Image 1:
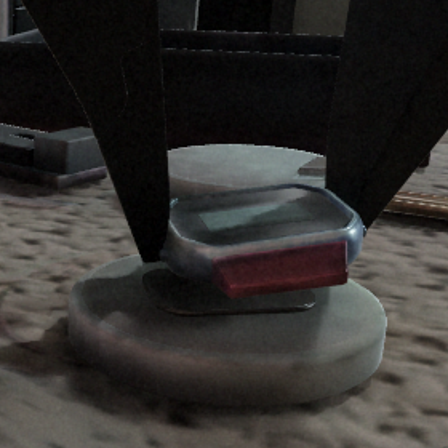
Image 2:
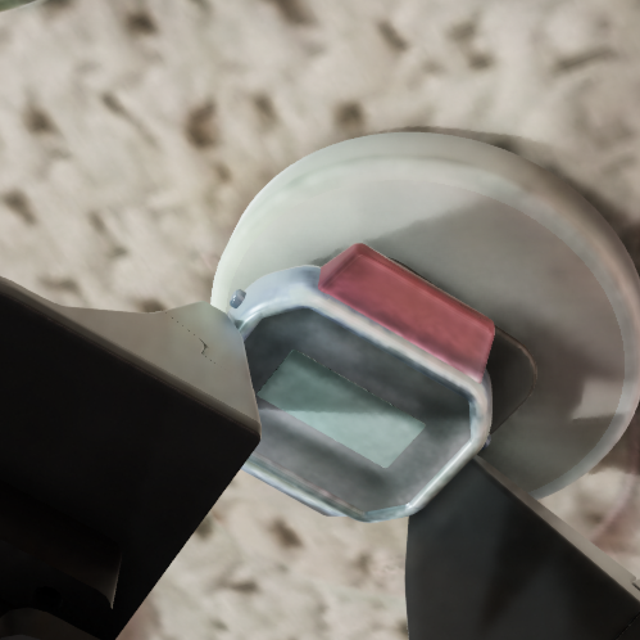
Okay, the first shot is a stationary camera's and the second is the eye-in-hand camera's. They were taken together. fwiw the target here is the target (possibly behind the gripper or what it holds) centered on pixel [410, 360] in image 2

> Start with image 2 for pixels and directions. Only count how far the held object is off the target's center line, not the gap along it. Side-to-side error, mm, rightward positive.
-7.5 mm
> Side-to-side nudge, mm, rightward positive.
7.5 mm
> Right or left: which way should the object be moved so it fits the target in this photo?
right
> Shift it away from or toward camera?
Toward
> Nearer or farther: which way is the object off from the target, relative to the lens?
Farther
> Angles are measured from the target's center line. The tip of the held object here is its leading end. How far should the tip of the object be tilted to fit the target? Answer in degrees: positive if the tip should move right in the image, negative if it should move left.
+6.6°
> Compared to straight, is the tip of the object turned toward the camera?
No
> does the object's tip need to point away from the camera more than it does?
no
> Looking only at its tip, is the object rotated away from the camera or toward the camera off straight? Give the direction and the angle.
Away from the camera, 2.0°
